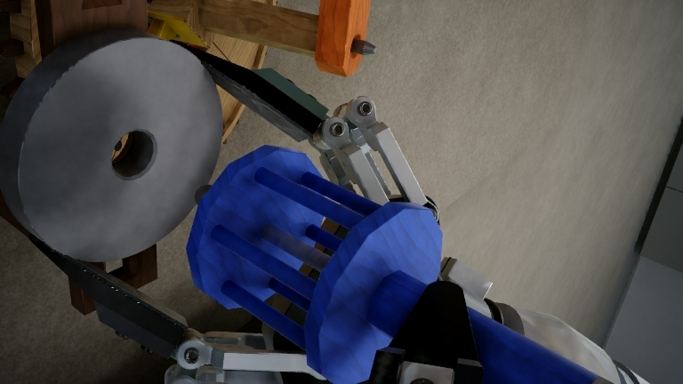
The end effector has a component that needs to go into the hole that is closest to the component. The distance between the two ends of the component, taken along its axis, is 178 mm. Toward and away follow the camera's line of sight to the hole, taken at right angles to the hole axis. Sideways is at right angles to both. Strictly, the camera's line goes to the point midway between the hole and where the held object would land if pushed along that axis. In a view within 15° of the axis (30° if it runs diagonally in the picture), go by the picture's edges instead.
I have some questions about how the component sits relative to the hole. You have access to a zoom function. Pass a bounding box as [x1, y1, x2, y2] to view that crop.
[20, 30, 270, 280]
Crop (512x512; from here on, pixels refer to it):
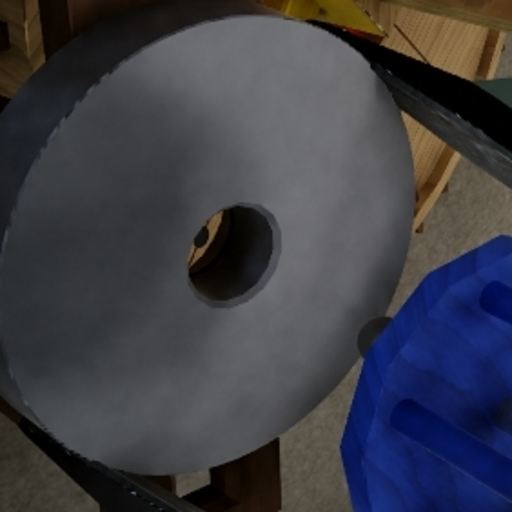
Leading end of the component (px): (367, 332)
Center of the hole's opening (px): (235, 255)
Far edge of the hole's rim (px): (269, 275)
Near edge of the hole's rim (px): (198, 234)
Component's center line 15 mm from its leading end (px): (429, 368)
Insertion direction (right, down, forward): [-0.77, -0.38, 0.51]
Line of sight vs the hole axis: 42 degrees
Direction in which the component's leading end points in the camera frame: [-0.74, -0.35, 0.57]
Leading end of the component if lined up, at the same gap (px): (357, 325)
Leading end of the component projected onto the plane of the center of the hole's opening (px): (245, 263)
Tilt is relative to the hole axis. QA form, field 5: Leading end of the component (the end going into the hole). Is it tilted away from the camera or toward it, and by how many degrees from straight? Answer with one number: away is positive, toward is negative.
4°
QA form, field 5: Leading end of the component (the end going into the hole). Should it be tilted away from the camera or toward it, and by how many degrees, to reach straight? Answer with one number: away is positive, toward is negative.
-4°
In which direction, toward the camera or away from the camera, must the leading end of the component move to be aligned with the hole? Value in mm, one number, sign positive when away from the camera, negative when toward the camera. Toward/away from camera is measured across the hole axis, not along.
-3
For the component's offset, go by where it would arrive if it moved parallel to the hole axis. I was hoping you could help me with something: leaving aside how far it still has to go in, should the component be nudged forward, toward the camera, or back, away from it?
forward
